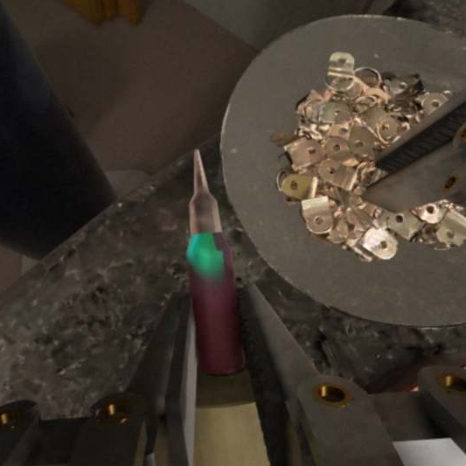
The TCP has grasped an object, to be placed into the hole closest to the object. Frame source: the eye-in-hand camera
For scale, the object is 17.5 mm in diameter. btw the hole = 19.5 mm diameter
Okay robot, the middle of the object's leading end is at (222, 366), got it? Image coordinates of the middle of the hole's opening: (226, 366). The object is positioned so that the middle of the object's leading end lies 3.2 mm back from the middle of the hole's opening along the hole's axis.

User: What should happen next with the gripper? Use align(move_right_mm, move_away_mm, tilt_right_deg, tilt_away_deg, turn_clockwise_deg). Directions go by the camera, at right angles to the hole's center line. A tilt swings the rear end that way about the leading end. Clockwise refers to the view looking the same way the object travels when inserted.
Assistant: align(1.9, 8.7, -3, 0, 0)
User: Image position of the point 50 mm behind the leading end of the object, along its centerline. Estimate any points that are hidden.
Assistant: (206, 236)
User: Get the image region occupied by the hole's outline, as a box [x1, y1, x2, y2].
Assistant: [203, 357, 251, 376]
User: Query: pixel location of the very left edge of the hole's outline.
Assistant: (203, 370)
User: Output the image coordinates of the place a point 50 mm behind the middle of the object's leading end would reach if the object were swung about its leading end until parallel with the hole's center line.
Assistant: (199, 237)
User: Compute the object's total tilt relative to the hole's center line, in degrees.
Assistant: 3°
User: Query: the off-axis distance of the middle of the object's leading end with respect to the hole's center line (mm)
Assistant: 8.9 mm
